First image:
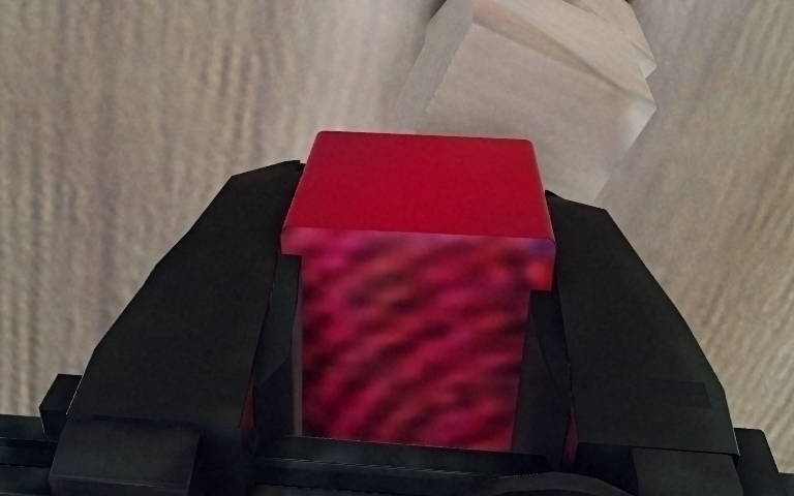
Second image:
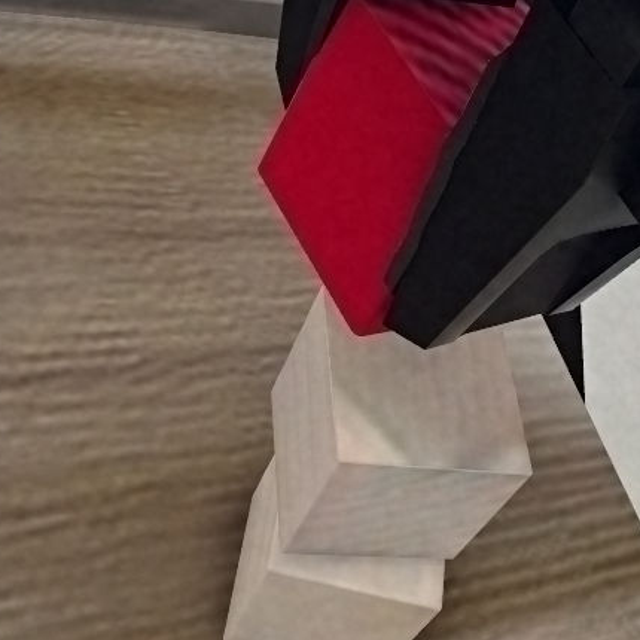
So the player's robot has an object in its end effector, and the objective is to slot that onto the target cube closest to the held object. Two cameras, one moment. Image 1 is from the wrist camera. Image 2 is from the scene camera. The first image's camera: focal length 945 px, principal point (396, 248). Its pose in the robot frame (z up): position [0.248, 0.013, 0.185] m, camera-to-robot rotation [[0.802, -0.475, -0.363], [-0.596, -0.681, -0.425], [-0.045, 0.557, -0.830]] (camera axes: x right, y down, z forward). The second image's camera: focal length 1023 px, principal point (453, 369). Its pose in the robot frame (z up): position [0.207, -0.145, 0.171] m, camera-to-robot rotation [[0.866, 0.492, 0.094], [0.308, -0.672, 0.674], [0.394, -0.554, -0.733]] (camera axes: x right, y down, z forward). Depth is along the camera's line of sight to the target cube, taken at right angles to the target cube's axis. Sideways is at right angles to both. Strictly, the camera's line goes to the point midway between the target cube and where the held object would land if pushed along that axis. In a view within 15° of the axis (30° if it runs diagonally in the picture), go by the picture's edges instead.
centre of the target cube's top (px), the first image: (517, 149)
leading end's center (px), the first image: (420, 233)
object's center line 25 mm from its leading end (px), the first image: (414, 331)
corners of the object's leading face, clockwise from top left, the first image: (315, 129), (534, 138), (515, 327), (318, 317)
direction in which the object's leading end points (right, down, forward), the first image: [0.05, -0.46, 0.89]
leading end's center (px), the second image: (390, 239)
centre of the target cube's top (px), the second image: (427, 376)
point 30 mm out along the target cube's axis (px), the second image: (518, 242)
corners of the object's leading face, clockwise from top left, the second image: (253, 166), (419, 159), (518, 308), (354, 338)
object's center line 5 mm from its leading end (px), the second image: (407, 214)
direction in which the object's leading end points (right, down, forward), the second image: [-0.48, 0.58, 0.66]
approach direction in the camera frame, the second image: [-0.39, 0.55, 0.73]
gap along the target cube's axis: 15.6 mm
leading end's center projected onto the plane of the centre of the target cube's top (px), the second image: (353, 309)
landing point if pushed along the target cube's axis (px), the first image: (422, 176)

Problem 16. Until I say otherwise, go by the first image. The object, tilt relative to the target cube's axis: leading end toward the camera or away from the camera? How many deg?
away, 6°

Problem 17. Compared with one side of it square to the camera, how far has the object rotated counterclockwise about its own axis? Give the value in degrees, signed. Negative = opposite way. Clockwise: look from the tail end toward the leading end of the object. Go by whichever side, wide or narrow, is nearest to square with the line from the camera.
1

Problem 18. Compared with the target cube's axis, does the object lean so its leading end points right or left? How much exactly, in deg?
0°

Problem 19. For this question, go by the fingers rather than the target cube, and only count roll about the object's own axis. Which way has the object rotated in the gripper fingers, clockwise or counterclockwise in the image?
Counterclockwise

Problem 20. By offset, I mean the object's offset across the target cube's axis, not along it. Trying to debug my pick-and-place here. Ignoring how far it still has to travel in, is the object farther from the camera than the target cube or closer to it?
Farther

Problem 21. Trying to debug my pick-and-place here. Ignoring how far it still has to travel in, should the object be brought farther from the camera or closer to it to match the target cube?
Closer

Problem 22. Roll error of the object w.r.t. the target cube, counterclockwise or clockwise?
counterclockwise

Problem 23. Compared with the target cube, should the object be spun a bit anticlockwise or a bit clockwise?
clockwise
